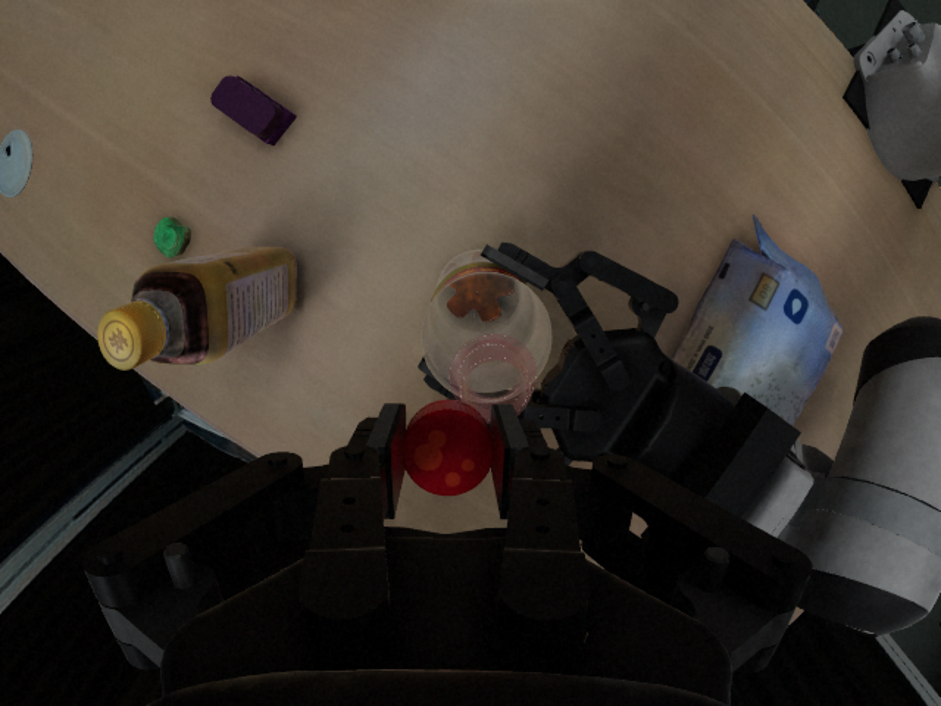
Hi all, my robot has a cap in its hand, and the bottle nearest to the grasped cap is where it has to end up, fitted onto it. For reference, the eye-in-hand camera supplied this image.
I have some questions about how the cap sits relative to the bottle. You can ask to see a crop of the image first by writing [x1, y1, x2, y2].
[280, 260, 560, 540]
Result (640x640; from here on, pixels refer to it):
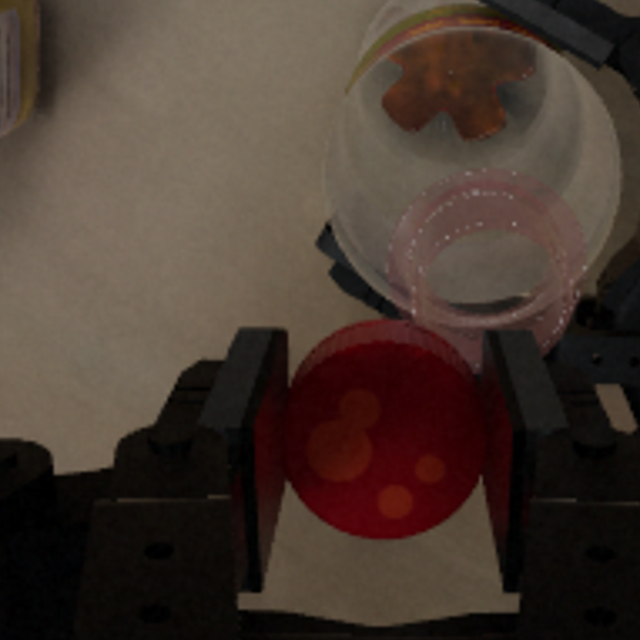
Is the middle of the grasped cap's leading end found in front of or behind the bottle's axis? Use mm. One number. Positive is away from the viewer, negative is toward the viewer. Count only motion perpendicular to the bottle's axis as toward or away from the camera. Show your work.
Leading end at (384, 414), bottle at (493, 300)
Gap along the axis ≈ 6.5 mm
Pushed straight on, it lands at (384, 395)
Its miss has a component of 86.9 px away from the viewer
Scale that way ≈ 6.04 px/mm
Offset = 86.9 / 6.04 = 14.4 mm
Final answer: 14.4
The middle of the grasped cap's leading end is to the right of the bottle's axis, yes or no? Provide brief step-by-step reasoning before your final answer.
Leading end at (384, 414), bottle at (493, 300)
Gap along the axis ≈ 6.5 mm
Pushed straight on, it lands at (384, 395)
Its miss has a component of 115.5 px to the left
Scale that way ≈ 6.56 px/mm
Offset = 115.5 / 6.56 = 17.6 mm
Final answer: no
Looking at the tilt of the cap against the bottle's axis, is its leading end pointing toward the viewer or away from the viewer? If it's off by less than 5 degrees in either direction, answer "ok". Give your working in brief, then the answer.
Leading end at (384, 414)
10 mm back along its center line: (384, 434)
If it were straight, that would be at (383, 446)
The difference has a component of 11.5 px toward the viewer
At about 6.26 px/mm, that's 11.5 / 6.26 = 1.8 mm
Its back end leans asin(1.8 / 10) = 10° that way, so its leading end points away from the viewer
Final answer: away
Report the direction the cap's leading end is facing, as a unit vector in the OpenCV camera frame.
[-0.05, -0.09, 0.99]
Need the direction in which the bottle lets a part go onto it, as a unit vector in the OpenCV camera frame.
[-0.03, -0.28, 0.96]
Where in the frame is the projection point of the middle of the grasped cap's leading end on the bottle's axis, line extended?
(496, 316)
